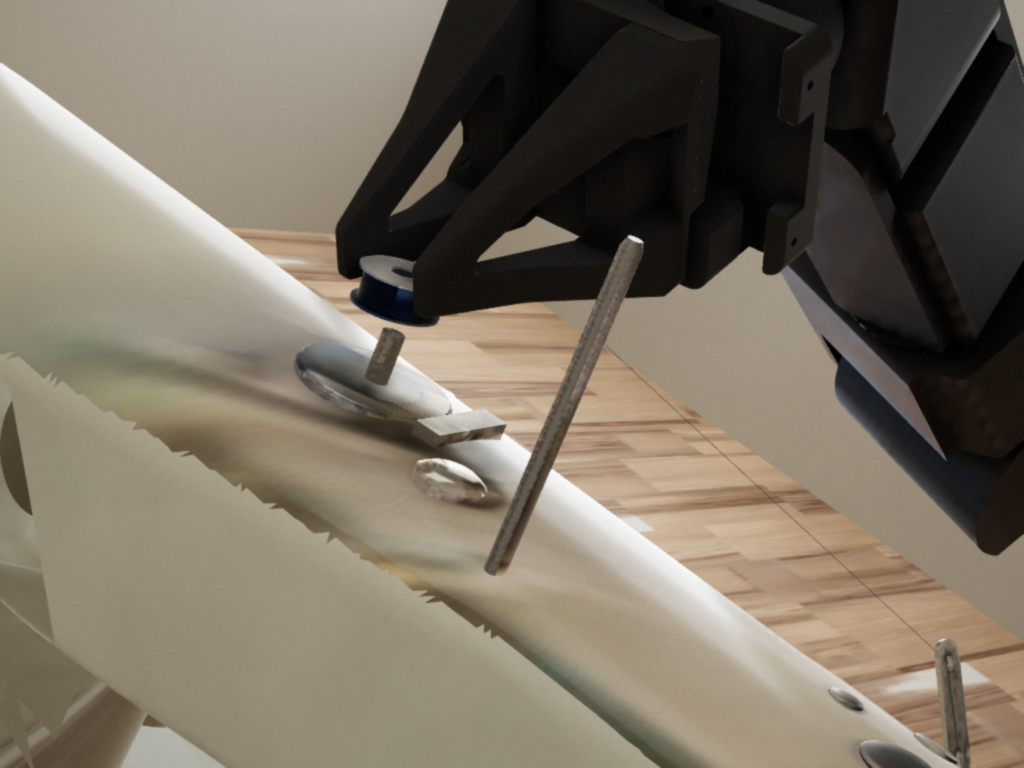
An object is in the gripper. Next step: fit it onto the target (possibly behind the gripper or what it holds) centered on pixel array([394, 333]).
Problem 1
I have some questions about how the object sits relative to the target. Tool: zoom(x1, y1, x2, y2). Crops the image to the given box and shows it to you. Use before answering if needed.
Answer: zoom(340, 250, 470, 380)
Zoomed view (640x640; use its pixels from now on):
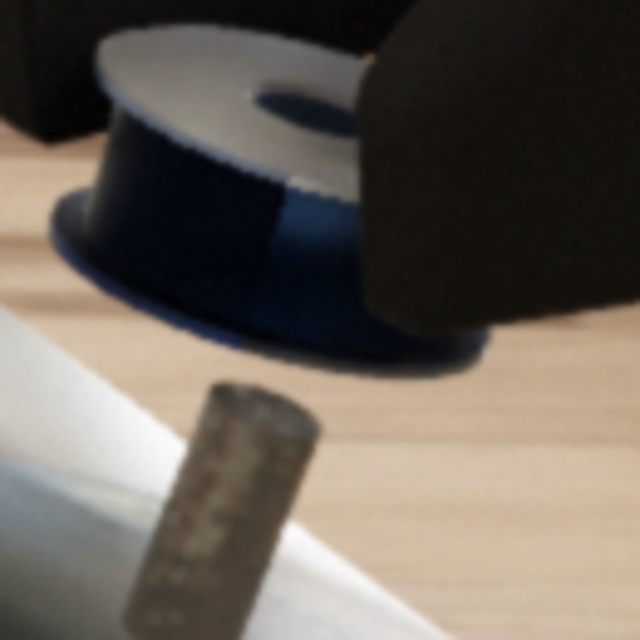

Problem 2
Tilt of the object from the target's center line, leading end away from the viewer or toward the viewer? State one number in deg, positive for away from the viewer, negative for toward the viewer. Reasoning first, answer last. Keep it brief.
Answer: If it were straight, the object would be seen about 72° from end-on
It's seen about 73° from end-on
Its back end leans 73 - 72 = 1° away from the viewer, so its leading end points toward the viewer
So: -1

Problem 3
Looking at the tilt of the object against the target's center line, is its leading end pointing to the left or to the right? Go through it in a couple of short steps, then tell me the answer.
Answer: Leading end at (267, 287)
10 mm back along its center line: (326, 86)
If it were straight, that would be at (342, 93)
The difference has a component of 17.7 px to the left
At about 21.95 px/mm, that's 17.7 / 21.95 = 0.8 mm
Its back end leans asin(0.8 / 10) = 5° that way, so its leading end points to the right
So: right

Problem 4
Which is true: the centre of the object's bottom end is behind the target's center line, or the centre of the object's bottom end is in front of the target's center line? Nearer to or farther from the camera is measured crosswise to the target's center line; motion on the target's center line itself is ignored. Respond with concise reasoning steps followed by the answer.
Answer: Leading end at (267, 287), target at (266, 410)
Gap along the axis ≈ 5.0 mm
Pushed straight on, it lands at (230, 383)
Its miss has a component of 11.8 px away from the viewer
Scale that way ≈ 7.05 px/mm
Offset = 11.8 / 7.05 = 1.7 mm
So: behind

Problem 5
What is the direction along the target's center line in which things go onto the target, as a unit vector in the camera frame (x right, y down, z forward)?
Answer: [-0.36, 0.87, 0.33]

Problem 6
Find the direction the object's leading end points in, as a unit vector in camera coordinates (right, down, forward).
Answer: [-0.29, 0.91, 0.31]

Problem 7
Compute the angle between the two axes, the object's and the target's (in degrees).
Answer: 5
